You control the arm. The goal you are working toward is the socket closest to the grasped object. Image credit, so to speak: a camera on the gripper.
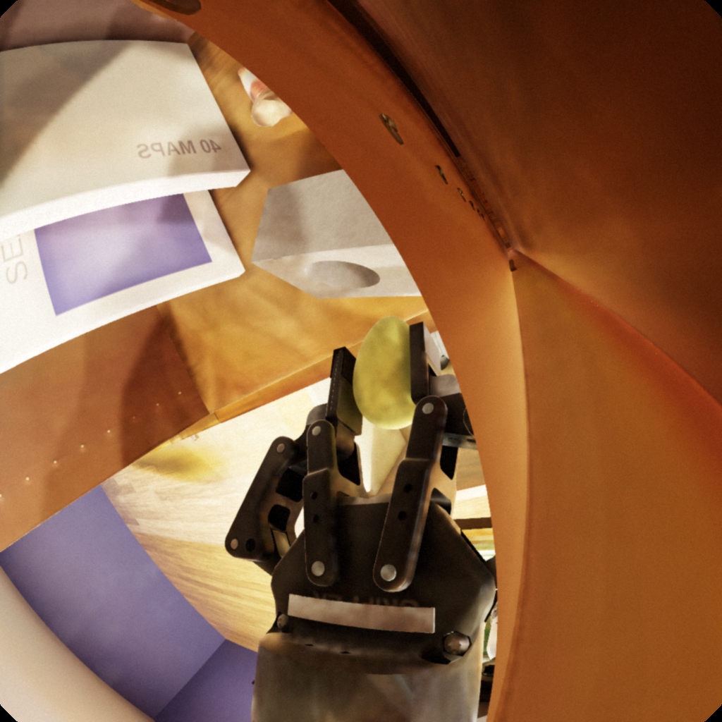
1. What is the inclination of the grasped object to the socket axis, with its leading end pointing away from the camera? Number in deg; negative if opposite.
+3
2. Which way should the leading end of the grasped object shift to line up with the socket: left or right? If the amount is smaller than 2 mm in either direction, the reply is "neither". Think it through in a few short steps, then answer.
Leading end at (390, 316), socket at (342, 275)
Gap along the axis ≈ 19.1 mm
Pushed straight in, it lands at (394, 279)
Its miss has a component of 52.3 px right
Scale that way ≈ 2.0 px/mm
Offset = 52.3 / 2.0 = 26.2 mm
Answer: Left
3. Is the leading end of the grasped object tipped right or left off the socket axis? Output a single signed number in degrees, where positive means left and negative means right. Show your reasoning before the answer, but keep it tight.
Leading end at (390, 316)
50 mm back along its center line: (393, 420)
If it were straight, that would be at (379, 420)
The difference has a component of 12.8 px right
At about 2.13 px/mm, that's 12.8 / 2.13 = 6.0 mm
Its tail end leans asin(6.0 / 50) = 7° that way, so its leading end points left
Answer: +7
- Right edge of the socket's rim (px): (380, 279)
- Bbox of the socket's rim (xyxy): [304, 260, 380, 288]
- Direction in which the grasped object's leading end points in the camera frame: [-0.01, -0.99, 0.16]
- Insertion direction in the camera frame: [0.11, -0.99, 0.11]
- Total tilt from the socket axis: 8°
